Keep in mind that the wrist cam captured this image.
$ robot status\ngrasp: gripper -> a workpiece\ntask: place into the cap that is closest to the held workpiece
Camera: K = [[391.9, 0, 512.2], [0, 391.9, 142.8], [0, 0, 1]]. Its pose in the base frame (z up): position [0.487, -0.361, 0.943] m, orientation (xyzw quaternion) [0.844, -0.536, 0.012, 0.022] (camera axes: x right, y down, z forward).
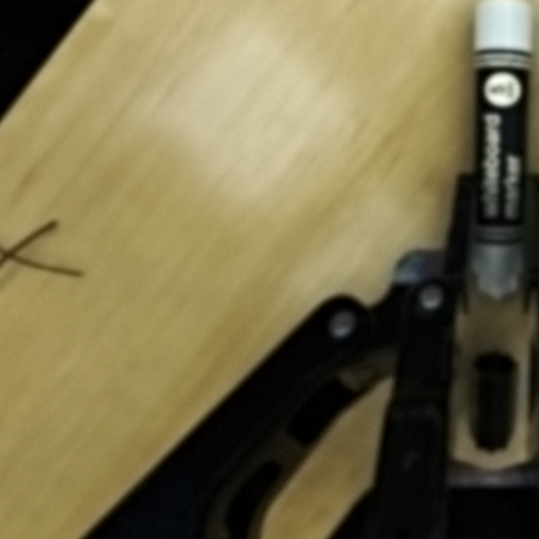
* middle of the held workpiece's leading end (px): (496, 299)
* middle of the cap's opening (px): (494, 363)
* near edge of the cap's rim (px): (494, 375)
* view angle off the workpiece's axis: 66°
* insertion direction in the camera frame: [-0.04, 1.00, 0.02]
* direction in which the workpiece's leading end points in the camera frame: [-0.03, 1.00, 0.03]
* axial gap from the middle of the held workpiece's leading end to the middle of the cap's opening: 23 mm
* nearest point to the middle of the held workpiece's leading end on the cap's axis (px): (497, 297)
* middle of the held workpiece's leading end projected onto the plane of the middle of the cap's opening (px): (494, 366)

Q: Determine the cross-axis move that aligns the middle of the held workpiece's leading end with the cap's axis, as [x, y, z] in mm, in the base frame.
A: [0.0, -0.1, -1.5]

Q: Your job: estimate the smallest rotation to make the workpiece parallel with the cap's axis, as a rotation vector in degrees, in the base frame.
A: [0, 0, -1]

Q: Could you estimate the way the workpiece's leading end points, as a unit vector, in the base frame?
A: [-0.92, -0.40, -0.01]

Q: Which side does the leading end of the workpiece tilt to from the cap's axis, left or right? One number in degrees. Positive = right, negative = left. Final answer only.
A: 1

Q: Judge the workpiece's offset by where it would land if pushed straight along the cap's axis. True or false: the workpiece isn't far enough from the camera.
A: True
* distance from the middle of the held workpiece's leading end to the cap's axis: 2 mm
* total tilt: 1°
